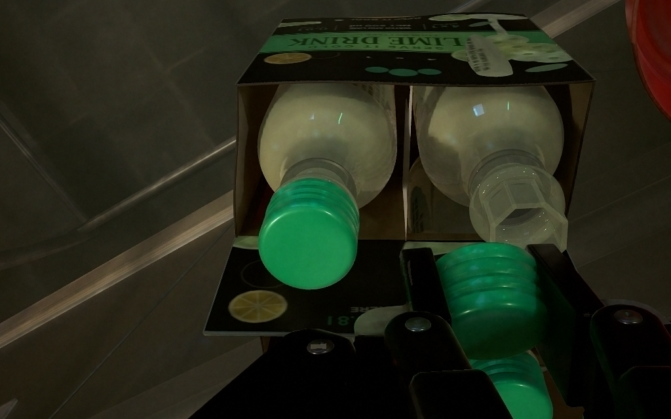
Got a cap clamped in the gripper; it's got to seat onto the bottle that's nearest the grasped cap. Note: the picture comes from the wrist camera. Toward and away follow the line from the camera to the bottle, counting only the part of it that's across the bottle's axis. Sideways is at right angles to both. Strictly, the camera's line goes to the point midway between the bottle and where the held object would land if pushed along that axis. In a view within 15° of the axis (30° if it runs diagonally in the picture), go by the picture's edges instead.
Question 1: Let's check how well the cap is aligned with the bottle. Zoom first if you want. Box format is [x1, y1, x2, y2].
[320, 119, 620, 419]
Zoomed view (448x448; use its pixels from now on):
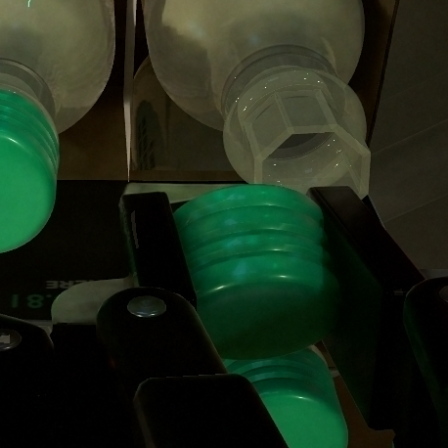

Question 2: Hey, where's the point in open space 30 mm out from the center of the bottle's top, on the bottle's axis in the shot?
[352, 278]

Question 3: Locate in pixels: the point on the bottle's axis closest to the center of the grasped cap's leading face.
[325, 211]

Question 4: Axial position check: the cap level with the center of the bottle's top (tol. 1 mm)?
no

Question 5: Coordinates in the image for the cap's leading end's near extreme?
[221, 184]

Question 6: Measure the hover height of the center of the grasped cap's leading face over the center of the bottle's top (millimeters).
11.4

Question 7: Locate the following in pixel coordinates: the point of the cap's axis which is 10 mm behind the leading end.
[250, 282]

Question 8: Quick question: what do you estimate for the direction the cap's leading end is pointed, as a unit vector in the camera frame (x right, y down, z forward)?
[0.00, -0.78, 0.62]

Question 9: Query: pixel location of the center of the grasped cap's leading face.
[241, 227]

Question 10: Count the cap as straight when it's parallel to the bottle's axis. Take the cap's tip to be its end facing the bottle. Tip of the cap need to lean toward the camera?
No

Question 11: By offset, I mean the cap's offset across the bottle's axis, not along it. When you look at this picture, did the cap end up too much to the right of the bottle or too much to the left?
left

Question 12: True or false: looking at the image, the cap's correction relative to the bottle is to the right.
True

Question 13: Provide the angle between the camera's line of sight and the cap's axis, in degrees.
58

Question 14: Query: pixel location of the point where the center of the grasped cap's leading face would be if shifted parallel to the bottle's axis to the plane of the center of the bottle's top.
[232, 192]

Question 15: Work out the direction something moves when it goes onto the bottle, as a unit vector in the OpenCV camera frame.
[0.06, -0.44, 0.89]
